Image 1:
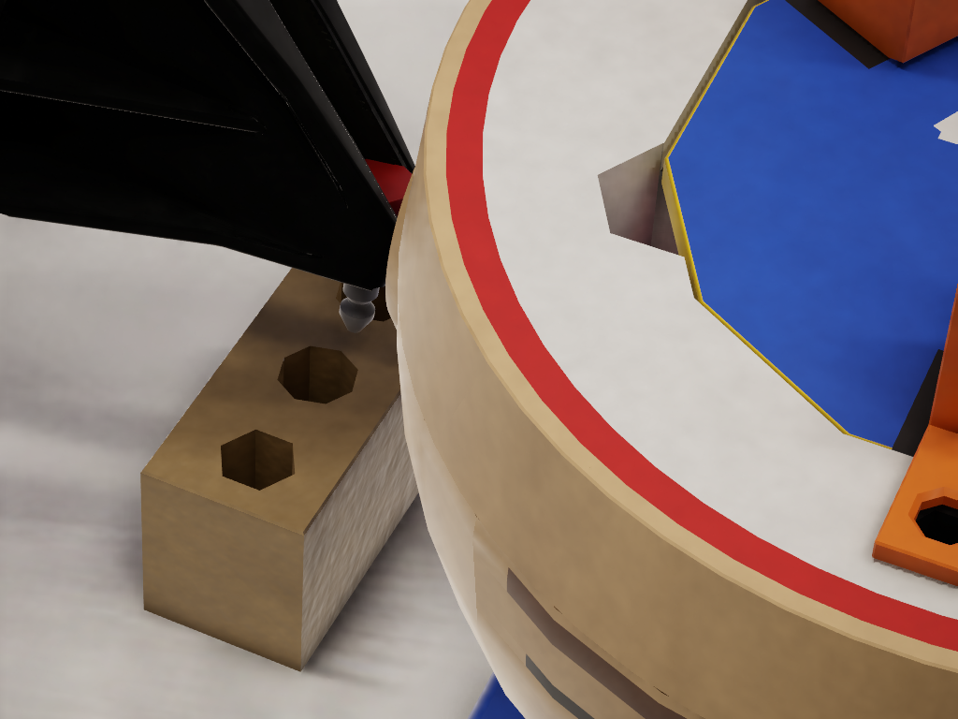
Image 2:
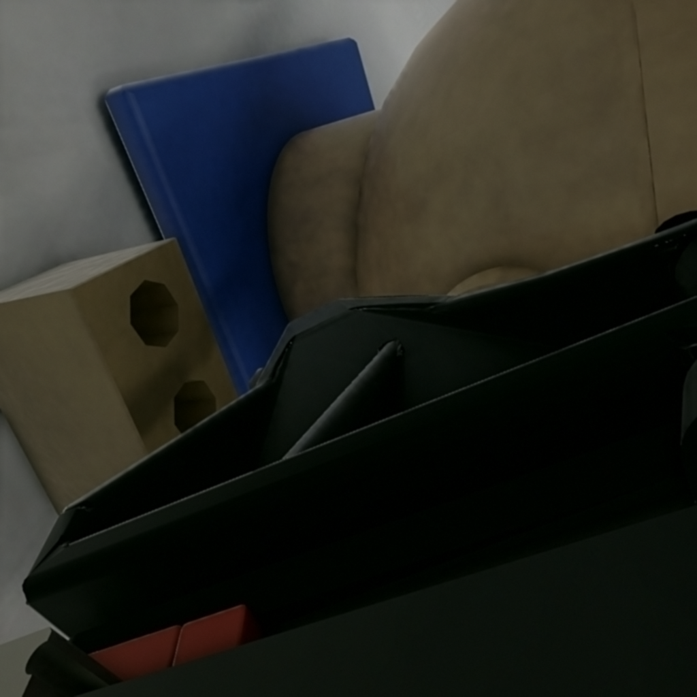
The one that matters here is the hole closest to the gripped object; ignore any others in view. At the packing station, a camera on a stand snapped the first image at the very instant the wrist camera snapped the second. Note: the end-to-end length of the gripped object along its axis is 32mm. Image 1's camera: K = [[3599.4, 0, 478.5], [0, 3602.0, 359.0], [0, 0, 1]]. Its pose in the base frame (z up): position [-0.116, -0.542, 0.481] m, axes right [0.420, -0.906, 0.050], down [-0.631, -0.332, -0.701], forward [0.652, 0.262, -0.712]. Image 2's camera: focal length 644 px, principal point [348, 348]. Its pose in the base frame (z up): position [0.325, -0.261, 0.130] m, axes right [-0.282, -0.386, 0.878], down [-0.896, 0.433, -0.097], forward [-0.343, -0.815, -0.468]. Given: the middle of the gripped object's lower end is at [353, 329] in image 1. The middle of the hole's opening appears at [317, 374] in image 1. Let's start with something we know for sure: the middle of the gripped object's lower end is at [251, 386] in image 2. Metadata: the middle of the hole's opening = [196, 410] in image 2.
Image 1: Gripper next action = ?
Tilt the gripped object's back end 7 degrees left and 8 degrees toward the camera, pivoting on its leading end. Shift the gripped object 6 mm left and 1 mm away from the camera. Then guide it straight in.
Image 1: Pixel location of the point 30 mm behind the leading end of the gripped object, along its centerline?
[379, 186]
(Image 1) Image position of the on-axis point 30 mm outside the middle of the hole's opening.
[321, 248]
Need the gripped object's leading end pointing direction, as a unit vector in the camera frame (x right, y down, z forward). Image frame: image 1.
[-0.16, 0.78, 0.60]
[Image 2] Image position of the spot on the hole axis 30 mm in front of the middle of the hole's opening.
[316, 402]
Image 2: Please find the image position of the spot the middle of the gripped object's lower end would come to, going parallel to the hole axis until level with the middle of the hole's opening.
[207, 390]
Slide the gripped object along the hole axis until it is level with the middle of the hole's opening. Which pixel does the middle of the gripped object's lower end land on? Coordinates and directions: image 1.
[351, 378]
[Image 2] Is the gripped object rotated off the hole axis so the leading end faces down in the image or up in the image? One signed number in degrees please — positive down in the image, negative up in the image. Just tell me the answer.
10
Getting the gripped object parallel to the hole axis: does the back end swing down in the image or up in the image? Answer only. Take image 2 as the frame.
down
